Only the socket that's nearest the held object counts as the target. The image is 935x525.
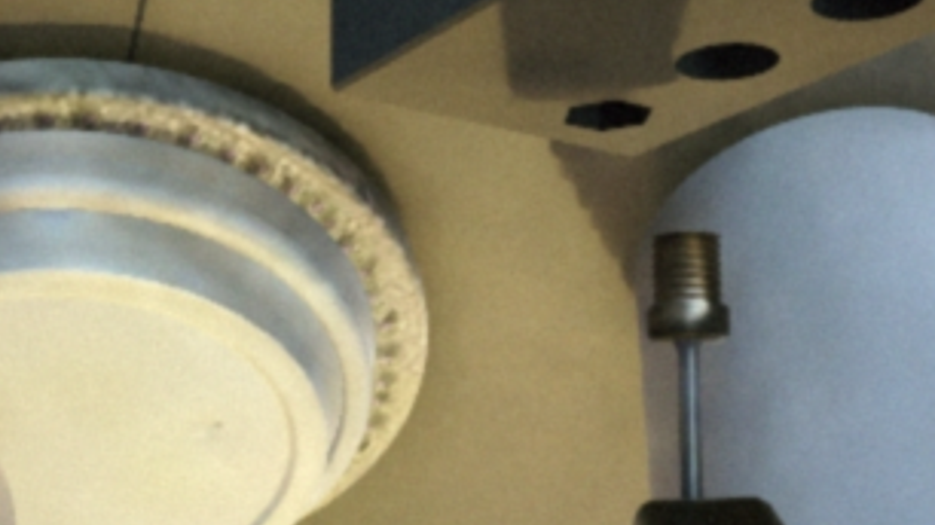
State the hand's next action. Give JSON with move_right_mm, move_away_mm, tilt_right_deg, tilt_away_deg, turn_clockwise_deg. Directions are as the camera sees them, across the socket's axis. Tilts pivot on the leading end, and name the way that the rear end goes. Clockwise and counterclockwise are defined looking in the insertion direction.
{"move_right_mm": 4.5, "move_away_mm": -2.3, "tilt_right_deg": 1, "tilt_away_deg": -6, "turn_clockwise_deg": 0}
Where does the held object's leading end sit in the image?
(685, 237)
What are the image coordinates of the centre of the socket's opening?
(726, 62)
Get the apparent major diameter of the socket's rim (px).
105 px
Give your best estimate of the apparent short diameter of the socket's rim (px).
37 px
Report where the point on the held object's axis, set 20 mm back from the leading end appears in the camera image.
(691, 454)
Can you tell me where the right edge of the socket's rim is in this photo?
(779, 58)
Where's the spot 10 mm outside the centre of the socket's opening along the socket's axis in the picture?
(732, 165)
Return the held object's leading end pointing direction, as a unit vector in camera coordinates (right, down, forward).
[0.00, -0.99, 0.13]
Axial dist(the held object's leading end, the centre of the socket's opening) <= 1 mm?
No
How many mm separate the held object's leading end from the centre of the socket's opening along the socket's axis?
16.0 mm
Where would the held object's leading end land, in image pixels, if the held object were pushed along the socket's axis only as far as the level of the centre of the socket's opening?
(678, 74)
